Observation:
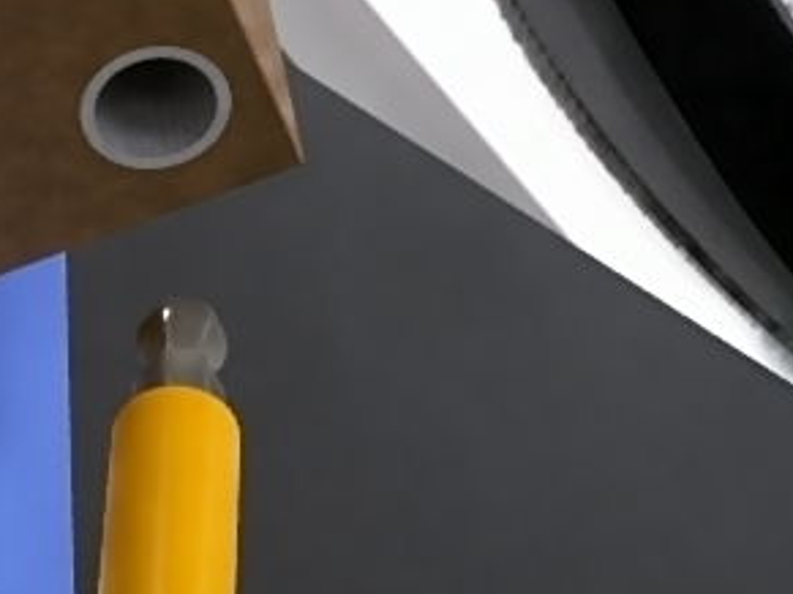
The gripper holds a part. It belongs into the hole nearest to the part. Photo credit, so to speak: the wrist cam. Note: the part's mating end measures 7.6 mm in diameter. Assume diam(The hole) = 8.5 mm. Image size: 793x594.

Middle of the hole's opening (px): [155, 108]
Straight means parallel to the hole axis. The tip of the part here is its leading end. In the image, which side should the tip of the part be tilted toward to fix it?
Left
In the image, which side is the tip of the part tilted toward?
Right
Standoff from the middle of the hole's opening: 23.1 mm
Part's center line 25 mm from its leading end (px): [166, 575]
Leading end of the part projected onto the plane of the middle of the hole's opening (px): [147, 102]
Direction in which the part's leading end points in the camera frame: [0.13, -0.64, 0.76]
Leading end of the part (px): [182, 322]
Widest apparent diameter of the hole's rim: 125 px
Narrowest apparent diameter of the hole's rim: 99 px
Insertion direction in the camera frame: [-0.02, -0.71, 0.70]
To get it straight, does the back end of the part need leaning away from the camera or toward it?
Away from the camera
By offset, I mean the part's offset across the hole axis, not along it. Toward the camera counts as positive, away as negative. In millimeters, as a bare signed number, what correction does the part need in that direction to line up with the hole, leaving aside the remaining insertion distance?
-0.7
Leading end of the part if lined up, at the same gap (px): [191, 328]
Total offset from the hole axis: 0.8 mm
